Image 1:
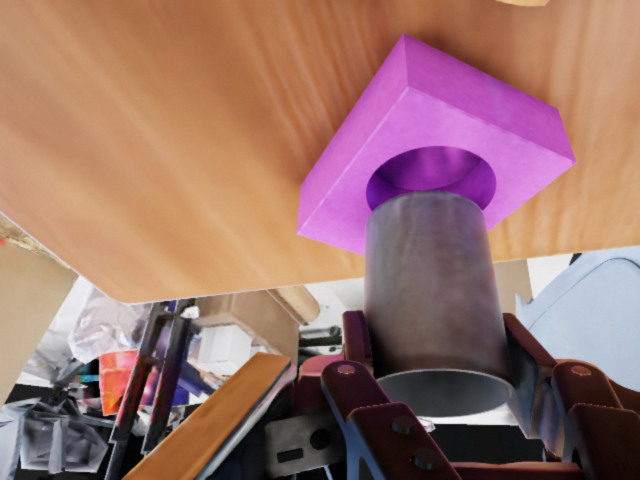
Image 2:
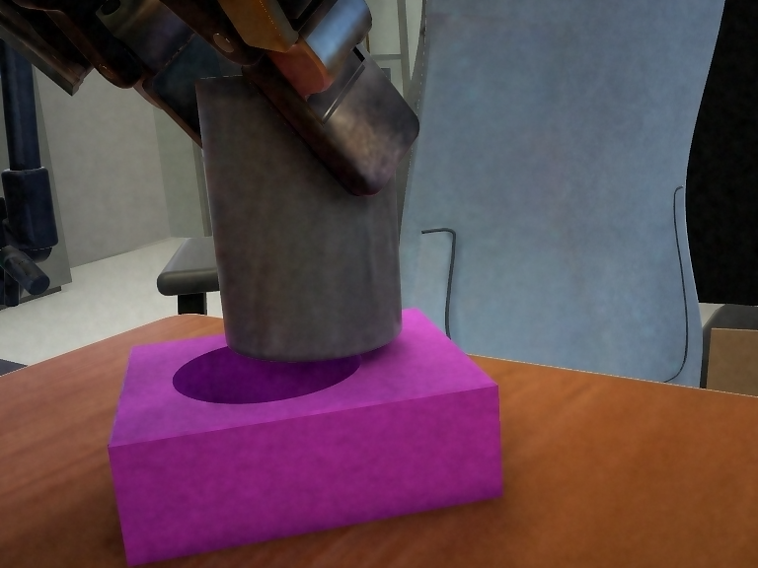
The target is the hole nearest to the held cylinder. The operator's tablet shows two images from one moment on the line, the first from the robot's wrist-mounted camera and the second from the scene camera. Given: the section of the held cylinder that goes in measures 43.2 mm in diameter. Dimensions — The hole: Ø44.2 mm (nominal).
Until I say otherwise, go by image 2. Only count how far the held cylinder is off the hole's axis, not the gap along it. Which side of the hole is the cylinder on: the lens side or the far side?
the far side
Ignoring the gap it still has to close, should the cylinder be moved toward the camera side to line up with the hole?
Yes
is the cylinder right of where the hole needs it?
yes
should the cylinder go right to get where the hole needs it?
no
